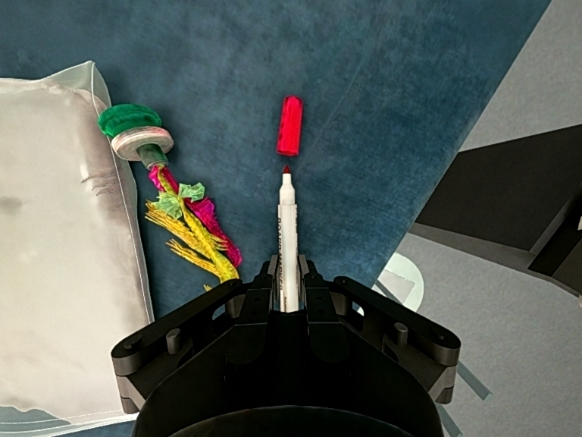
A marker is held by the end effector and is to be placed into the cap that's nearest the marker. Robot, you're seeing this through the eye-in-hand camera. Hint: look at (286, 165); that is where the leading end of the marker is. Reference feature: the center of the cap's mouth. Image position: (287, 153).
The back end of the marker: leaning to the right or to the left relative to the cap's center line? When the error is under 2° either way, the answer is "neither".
Right
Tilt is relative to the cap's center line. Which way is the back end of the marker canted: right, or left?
It's canted right.
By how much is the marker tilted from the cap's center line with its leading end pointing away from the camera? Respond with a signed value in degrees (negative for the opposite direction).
4.0
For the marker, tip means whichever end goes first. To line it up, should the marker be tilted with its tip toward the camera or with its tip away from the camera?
Tilt it 4.0° with its tip toward the camera.
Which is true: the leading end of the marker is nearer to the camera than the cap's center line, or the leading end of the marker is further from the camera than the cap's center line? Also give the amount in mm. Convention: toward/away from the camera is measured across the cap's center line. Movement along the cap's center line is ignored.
Unclear from this view: somewhere between 8.0 mm nearer and 8.0 mm further. A closer look or another angle would help.
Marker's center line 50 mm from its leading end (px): (287, 225)
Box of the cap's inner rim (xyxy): [279, 151, 295, 155]
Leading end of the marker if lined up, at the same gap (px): (286, 165)
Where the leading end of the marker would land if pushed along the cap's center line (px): (287, 153)
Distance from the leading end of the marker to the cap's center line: 1.8 mm
